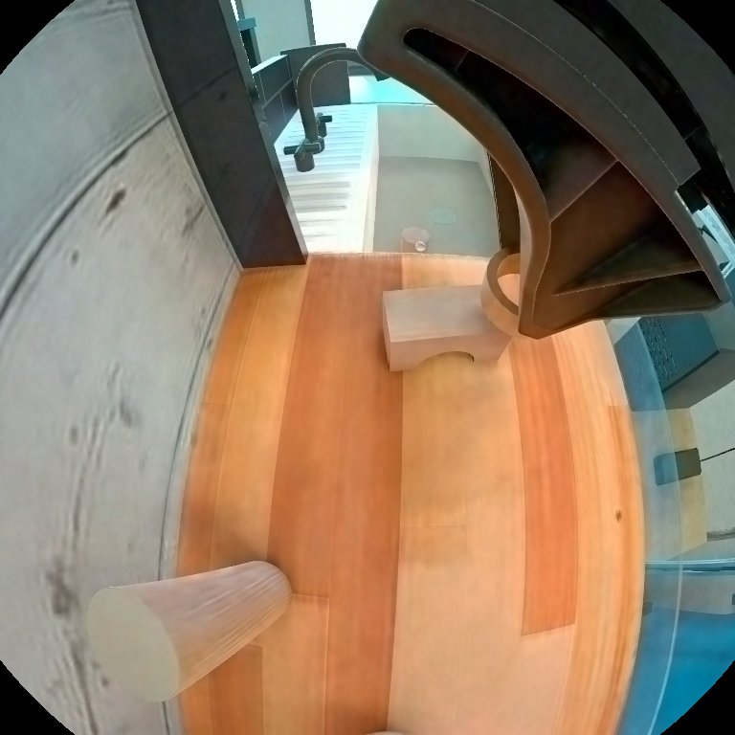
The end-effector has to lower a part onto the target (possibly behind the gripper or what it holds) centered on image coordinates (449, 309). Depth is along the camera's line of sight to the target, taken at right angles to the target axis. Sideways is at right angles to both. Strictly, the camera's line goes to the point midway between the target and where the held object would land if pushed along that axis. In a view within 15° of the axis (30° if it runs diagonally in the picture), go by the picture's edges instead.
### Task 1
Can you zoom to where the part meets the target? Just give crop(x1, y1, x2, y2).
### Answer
crop(290, 90, 670, 470)
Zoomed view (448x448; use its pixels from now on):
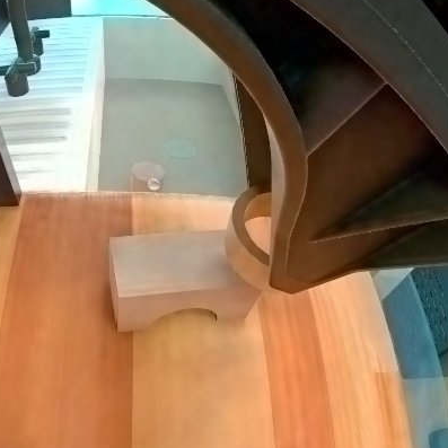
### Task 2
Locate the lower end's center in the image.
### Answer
[273, 248]
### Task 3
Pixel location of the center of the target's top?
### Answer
[188, 259]
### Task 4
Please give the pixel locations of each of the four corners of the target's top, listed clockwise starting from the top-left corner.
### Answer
[108, 237], [245, 227], [267, 283], [117, 298]
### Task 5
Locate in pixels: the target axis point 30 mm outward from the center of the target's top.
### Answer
[202, 205]
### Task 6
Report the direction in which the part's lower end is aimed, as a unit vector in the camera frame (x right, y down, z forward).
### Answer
[0.12, 0.37, 0.92]
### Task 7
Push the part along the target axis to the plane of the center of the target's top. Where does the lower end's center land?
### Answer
[263, 266]
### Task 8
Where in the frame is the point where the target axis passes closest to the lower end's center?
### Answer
[193, 240]
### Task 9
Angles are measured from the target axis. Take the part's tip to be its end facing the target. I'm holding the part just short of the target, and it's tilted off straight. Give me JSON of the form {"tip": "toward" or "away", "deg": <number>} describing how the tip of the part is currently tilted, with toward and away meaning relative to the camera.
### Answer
{"tip": "away", "deg": 6.3}
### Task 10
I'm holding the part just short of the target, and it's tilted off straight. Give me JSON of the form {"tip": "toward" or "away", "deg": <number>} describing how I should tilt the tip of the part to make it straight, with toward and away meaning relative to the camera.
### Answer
{"tip": "toward", "deg": 6.3}
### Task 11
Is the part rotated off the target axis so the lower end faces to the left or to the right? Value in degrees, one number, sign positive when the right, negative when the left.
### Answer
1.1
